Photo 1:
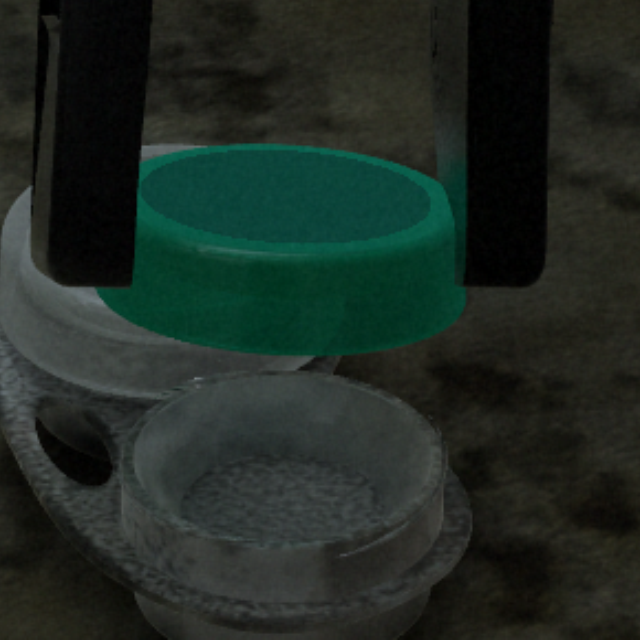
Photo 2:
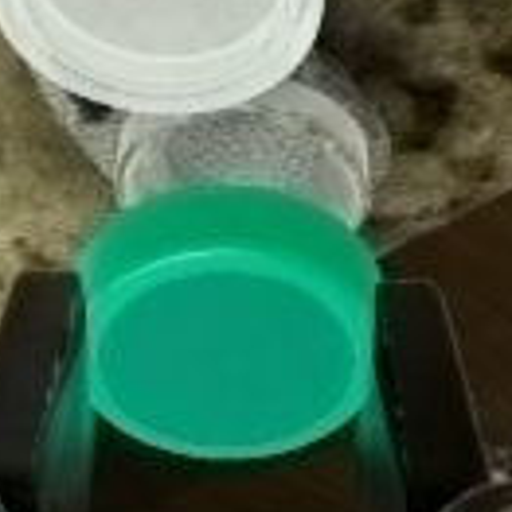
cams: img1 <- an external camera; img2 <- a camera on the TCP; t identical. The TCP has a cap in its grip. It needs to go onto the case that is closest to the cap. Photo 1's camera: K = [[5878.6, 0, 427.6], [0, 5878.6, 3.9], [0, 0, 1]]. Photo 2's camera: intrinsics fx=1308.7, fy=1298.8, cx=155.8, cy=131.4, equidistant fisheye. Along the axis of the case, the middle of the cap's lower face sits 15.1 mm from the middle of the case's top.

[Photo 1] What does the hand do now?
Tilt the cap's rear end 3° left and 12° closer to the camera, pivoting on its leading end. Move the cap 1.7 mm closer to the camera. Then slide it straight on.
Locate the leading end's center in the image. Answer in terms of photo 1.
(280, 293)
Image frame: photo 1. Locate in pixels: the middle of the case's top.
(282, 455)
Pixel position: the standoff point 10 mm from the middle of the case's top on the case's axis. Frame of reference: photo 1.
(282, 355)
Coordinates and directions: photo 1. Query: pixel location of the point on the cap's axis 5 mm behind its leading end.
(283, 236)
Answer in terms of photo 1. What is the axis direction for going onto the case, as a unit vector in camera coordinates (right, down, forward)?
[-0.02, 0.87, 0.48]
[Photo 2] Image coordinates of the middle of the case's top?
(240, 197)
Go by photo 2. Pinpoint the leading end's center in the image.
(227, 303)
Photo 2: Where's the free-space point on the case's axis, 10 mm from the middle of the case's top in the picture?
(232, 272)
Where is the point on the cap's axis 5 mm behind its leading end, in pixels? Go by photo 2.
(226, 338)
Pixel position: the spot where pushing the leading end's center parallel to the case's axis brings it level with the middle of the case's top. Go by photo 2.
(238, 187)
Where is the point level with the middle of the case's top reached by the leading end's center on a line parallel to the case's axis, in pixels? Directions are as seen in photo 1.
(279, 443)
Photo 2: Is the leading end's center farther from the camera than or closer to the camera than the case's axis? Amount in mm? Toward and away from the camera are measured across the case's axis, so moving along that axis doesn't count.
1.7 mm closer
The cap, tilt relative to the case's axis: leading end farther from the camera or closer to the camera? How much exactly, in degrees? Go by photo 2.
12° farther
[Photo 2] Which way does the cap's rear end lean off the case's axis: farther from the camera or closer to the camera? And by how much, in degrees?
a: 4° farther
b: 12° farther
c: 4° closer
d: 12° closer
d
